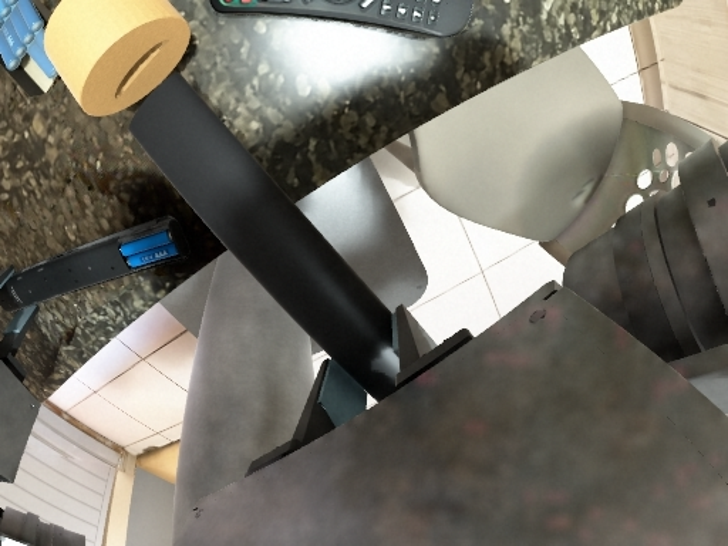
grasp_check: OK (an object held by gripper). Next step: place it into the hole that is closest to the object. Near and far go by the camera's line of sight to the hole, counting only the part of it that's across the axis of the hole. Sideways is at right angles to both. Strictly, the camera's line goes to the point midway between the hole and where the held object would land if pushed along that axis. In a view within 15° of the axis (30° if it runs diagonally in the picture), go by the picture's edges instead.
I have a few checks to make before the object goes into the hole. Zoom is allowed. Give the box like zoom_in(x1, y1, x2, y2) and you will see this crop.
zoom_in(0, 0, 410, 410)
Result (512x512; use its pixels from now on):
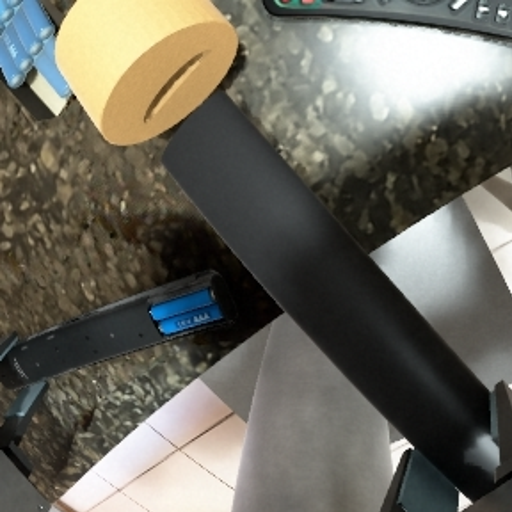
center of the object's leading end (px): (186, 126)
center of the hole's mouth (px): (171, 85)
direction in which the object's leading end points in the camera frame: [-0.64, -0.73, -0.23]
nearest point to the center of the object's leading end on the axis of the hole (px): (195, 115)
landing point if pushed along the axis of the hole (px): (163, 97)
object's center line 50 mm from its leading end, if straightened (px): (262, 220)
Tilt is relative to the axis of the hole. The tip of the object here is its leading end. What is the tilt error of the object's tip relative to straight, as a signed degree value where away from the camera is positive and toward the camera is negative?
+5°
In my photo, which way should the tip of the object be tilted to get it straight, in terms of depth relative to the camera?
Toward the camera
